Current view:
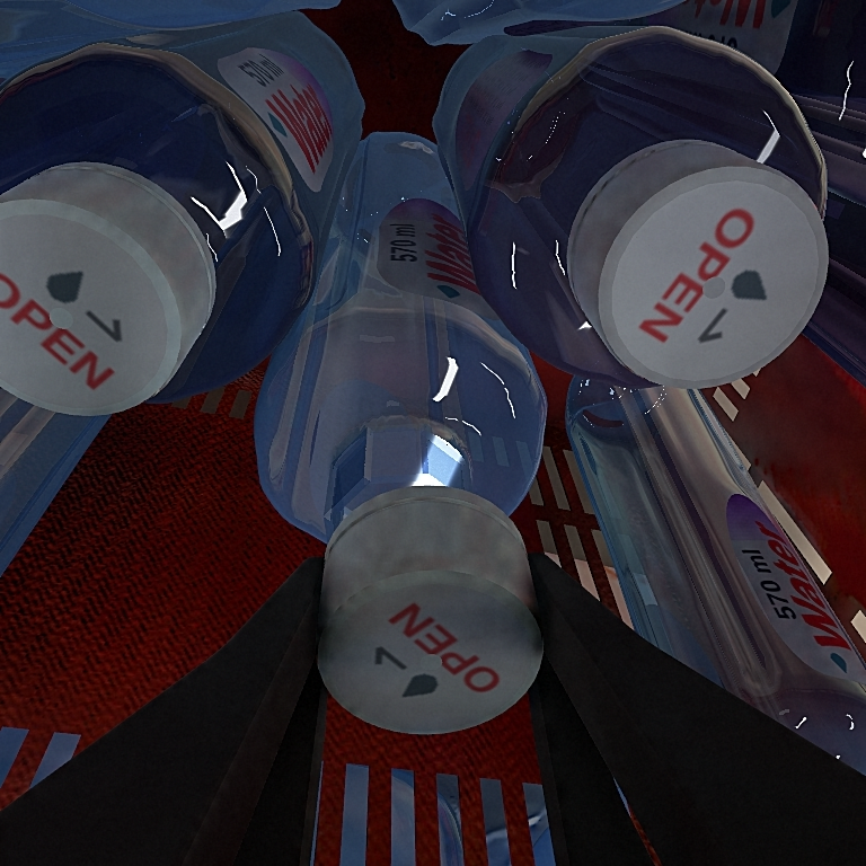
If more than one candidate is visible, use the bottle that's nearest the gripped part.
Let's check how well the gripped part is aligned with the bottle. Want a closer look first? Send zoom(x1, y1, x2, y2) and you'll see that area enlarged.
zoom(240, 450, 590, 800)
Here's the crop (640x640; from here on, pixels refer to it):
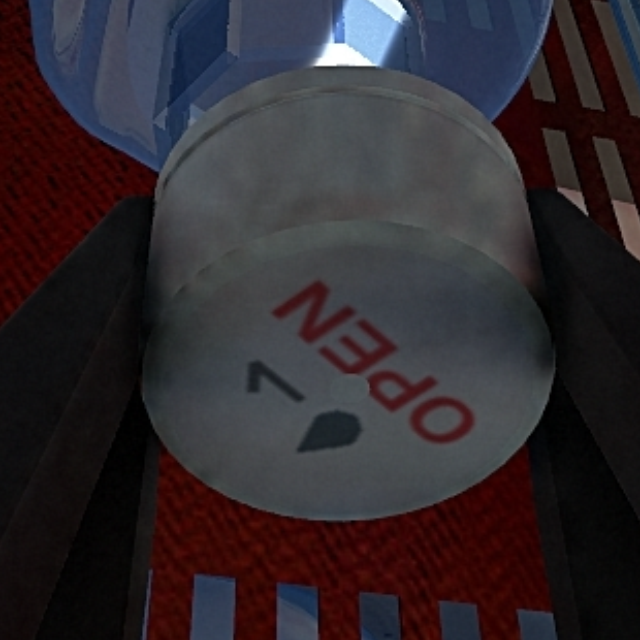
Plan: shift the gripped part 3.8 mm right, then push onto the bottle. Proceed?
Not yet. That move goes the wrong way. Swing the gripped part's tail end 2 degrees to the far side, pivoting on its leading end. Shift the gripped part 3.8 mm left. Then guide it straight on.
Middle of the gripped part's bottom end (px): [339, 217]
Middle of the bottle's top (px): [295, 157]
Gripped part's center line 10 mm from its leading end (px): [344, 298]
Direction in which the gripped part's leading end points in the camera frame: [-0.05, -0.48, 0.87]
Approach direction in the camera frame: [-0.04, -0.52, 0.85]
